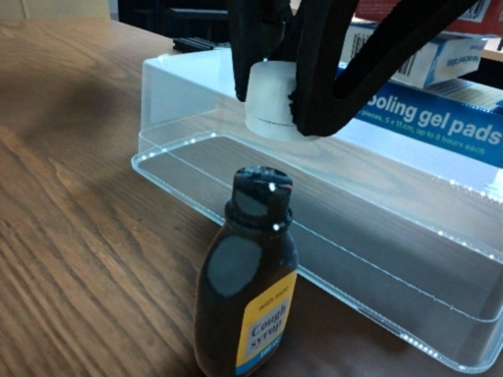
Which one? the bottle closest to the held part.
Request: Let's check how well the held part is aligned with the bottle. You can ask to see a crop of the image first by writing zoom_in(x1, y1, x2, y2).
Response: zoom_in(190, 30, 420, 260)
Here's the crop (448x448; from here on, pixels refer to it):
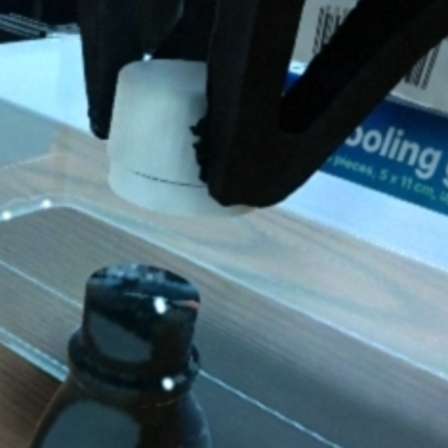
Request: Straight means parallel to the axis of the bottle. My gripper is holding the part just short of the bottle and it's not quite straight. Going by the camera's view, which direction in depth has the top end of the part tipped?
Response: Away from the camera
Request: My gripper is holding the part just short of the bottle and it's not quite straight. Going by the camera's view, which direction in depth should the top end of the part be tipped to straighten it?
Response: Toward the camera
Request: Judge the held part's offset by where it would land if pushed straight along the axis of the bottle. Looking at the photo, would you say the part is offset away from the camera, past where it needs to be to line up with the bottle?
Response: No
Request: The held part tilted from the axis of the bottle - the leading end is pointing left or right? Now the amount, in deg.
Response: Right, 1 degree
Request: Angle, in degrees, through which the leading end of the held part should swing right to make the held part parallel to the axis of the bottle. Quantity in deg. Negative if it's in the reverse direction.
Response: -1
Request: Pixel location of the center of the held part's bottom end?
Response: x=185, y=191
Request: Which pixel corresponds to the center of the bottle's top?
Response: x=142, y=291
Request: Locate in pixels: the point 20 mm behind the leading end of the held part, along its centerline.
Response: x=201, y=82
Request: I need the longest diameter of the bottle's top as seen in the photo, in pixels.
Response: 116 px
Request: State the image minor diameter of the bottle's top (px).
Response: 56 px
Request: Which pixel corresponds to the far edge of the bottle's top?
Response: x=147, y=264
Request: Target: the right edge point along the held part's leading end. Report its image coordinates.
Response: x=262, y=201
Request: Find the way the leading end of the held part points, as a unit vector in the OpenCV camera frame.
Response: [-0.10, 0.89, 0.45]
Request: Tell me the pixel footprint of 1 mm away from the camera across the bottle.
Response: 2.4
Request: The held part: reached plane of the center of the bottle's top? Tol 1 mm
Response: No
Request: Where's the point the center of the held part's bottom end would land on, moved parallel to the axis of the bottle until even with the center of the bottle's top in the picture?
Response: x=167, y=303
